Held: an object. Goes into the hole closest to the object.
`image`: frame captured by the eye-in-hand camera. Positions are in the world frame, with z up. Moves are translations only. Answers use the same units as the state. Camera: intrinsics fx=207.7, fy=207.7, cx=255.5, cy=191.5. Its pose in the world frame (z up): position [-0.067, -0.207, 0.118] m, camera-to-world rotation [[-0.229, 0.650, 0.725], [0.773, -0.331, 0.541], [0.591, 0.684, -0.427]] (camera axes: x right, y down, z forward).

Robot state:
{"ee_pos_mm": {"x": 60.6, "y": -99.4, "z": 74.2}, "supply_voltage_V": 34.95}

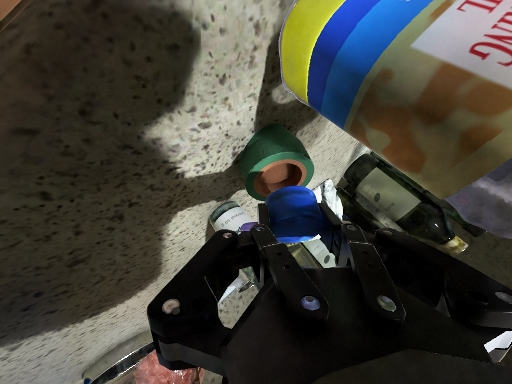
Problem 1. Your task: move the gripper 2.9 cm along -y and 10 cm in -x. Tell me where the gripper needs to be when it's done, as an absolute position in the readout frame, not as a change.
{"x": -39.4, "y": -128.4, "z": 74.2}
